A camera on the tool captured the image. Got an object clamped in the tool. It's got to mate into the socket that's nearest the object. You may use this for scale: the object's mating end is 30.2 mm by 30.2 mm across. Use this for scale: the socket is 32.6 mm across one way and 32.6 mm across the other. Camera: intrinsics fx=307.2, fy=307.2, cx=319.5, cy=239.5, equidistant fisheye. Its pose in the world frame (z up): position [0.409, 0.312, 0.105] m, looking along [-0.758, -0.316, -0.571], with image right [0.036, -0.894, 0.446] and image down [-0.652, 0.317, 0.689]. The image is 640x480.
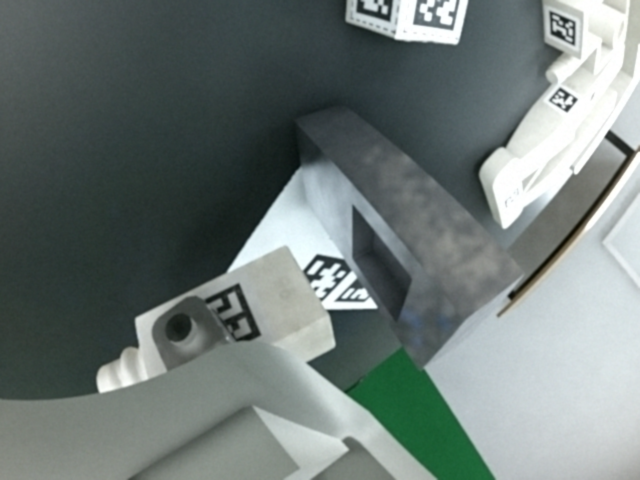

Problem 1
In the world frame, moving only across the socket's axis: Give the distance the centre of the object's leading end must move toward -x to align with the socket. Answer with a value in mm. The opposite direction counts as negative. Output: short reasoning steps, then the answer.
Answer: Move toward the bottom of the picture ≈ 0.0 mm, along [-0.44, -0.06, 0.90]
Move away from the viewer ≈ -8.8 mm, along [-0.89, -0.12, -0.44]
x: 0.0 × -0.44 + -8.8 × -0.89 = 7.8 mm
=> -7.8
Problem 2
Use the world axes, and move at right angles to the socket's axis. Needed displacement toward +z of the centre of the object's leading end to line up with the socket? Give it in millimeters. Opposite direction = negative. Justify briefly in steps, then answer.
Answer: Move toward the bottom of the picture ≈ 0.0 mm, along [-0.44, -0.06, 0.90]
Move away from the viewer ≈ -8.8 mm, along [-0.89, -0.12, -0.44]
z: 0.0 × 0.9 + -8.8 × -0.44 = 3.9 mm
=> 3.9
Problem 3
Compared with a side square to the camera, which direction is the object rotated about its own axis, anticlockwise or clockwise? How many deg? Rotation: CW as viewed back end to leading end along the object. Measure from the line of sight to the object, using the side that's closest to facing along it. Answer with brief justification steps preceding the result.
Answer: Across its leading end, its midline runs from [294, 266] to [333, 333]
Square to the camera, that would run from [292, 260] to [332, 336]
So it's rolled about 26° anticlockwise
=> anticlockwise, 26°
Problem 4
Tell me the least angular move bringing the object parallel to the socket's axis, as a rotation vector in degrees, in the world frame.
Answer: [-1, 0, -1]
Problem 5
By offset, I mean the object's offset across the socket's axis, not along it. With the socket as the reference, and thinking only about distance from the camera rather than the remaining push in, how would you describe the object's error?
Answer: Further from the camera than the target
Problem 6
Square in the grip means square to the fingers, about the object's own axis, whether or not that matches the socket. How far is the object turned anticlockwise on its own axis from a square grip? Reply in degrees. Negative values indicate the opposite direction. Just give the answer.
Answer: -2
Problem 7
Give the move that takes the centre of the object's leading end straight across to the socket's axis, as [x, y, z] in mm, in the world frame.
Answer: [7.8, 1.0, 3.9]
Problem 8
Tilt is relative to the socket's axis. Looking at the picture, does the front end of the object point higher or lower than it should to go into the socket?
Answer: higher
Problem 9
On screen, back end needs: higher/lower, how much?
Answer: Higher, 2°
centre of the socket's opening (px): [376, 266]
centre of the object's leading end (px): [312, 298]
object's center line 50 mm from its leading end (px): [185, 359]
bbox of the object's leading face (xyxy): [286, 243, 336, 346]
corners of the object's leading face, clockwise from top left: [286, 243], [330, 316], [336, 346], [300, 285]
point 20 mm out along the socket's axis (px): [323, 293]
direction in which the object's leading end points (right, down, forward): [0.88, -0.43, 0.21]
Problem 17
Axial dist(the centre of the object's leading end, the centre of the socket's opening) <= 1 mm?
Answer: no
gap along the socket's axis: 22.8 mm
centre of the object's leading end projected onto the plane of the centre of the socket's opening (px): [369, 270]
